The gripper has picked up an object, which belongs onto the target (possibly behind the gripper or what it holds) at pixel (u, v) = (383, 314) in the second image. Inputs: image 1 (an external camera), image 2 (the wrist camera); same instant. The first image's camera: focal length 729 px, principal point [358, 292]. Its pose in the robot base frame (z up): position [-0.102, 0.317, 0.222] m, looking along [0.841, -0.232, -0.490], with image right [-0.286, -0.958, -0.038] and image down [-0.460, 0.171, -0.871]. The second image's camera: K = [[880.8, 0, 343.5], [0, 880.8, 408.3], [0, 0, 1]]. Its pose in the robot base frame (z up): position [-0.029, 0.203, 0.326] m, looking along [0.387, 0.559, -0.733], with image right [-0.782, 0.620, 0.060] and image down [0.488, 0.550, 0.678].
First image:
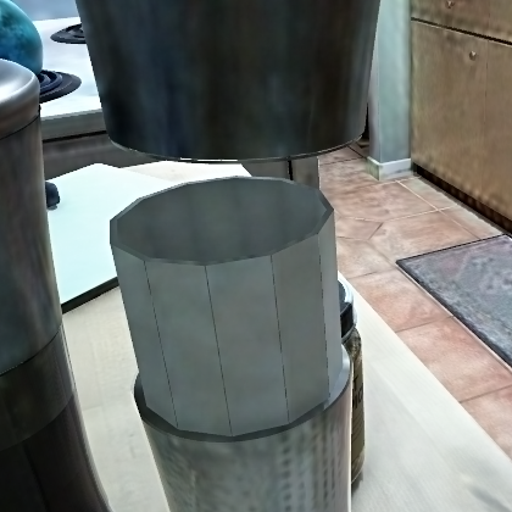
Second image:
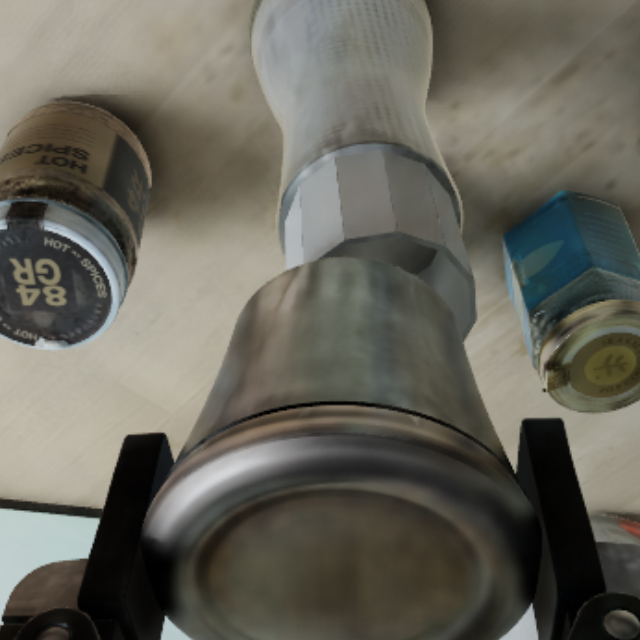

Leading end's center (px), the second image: [347, 354]
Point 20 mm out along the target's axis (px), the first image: [207, 111]

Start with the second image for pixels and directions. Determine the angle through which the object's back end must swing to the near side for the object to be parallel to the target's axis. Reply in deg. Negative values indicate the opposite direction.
-2
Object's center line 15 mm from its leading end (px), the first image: [235, 48]
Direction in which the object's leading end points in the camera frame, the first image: [-0.02, 0.90, 0.44]
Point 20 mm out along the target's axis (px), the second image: [392, 372]

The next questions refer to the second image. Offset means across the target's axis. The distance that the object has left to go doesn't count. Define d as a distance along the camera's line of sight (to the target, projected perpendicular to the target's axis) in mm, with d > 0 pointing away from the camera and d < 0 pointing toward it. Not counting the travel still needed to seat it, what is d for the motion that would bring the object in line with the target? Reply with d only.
1.6

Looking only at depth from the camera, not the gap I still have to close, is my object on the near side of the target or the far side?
It's on the near side.
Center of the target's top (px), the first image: [222, 214]
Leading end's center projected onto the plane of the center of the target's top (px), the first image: [247, 198]
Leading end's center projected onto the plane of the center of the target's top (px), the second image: [343, 314]
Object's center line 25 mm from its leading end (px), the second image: [345, 434]
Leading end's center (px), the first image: [239, 129]

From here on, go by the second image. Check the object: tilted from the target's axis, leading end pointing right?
Yes
